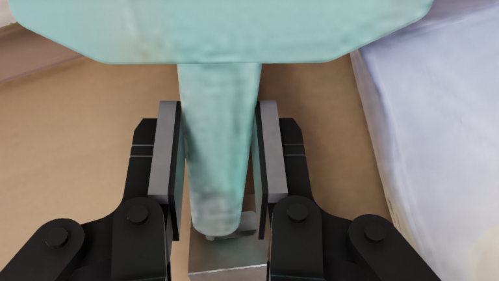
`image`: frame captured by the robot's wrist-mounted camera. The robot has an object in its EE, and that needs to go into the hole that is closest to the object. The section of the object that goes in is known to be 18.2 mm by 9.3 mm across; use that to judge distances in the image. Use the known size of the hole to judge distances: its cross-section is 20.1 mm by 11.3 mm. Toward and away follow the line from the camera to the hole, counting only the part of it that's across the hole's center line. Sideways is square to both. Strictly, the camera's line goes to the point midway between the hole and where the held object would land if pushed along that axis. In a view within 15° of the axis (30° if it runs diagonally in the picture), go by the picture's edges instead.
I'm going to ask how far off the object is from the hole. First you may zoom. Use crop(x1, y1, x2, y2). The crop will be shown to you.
crop(80, 61, 300, 281)
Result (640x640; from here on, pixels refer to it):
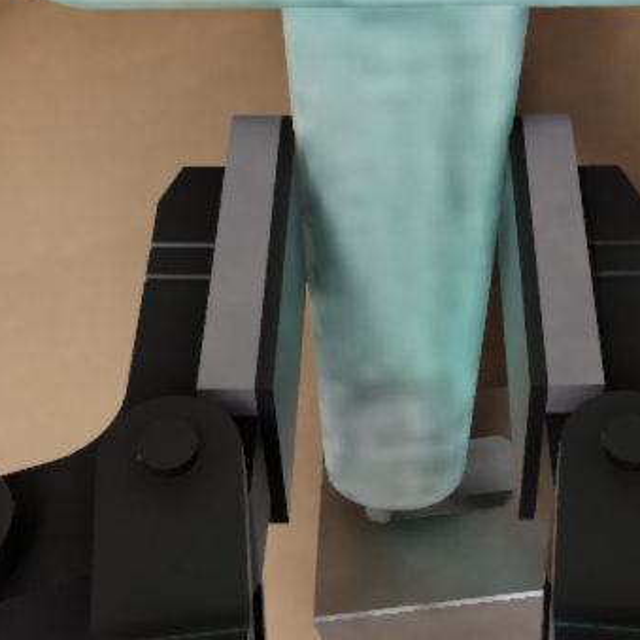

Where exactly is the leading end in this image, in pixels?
(396, 487)

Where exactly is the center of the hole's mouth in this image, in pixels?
(439, 478)

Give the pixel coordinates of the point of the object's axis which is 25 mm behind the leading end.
(398, 360)

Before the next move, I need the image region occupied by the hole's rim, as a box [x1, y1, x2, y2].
[364, 433, 514, 524]

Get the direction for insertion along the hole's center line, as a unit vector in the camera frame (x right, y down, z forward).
[0.19, 0.66, 0.73]

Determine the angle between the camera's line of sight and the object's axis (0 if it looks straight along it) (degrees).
37

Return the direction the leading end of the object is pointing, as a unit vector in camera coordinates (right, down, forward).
[-0.05, 0.72, 0.69]

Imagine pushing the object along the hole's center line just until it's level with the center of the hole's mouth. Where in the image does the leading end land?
(402, 501)

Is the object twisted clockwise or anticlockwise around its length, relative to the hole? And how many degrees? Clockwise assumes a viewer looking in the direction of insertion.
1° anticlockwise

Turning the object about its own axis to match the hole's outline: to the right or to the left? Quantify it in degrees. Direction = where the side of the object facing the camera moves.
1° left
